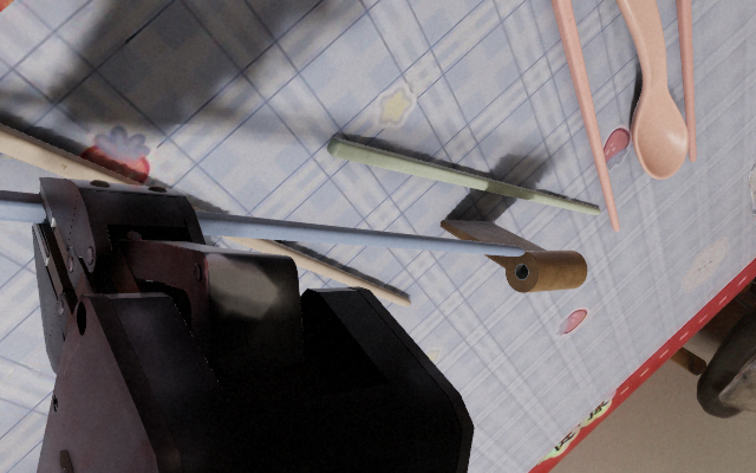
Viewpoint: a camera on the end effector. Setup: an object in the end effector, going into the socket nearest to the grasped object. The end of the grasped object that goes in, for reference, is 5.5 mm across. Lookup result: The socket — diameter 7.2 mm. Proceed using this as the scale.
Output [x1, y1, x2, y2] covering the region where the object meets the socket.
[480, 190, 600, 310]
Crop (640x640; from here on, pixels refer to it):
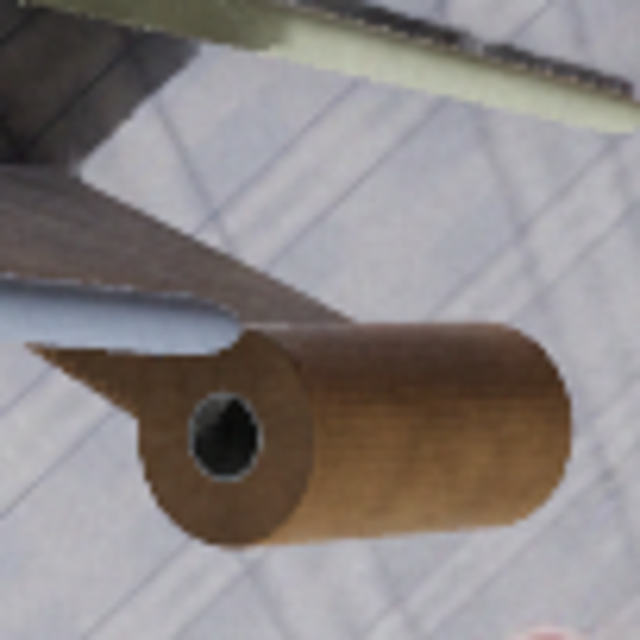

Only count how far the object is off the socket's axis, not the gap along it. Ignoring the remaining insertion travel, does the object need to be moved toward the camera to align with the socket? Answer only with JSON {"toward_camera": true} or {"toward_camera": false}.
{"toward_camera": false}

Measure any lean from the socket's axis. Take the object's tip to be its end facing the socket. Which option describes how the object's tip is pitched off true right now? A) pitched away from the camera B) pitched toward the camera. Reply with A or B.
B

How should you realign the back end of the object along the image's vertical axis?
Tilt it down

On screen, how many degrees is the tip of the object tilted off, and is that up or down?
4°, down
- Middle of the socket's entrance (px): (224, 437)
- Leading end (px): (237, 329)
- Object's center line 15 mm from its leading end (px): (120, 318)
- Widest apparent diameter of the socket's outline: 83 px
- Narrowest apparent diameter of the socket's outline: 66 px
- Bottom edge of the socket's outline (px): (226, 478)
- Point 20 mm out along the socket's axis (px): (77, 444)
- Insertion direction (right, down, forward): [0.77, 0.01, 0.64]
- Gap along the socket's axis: 1 mm
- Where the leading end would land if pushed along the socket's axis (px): (244, 328)
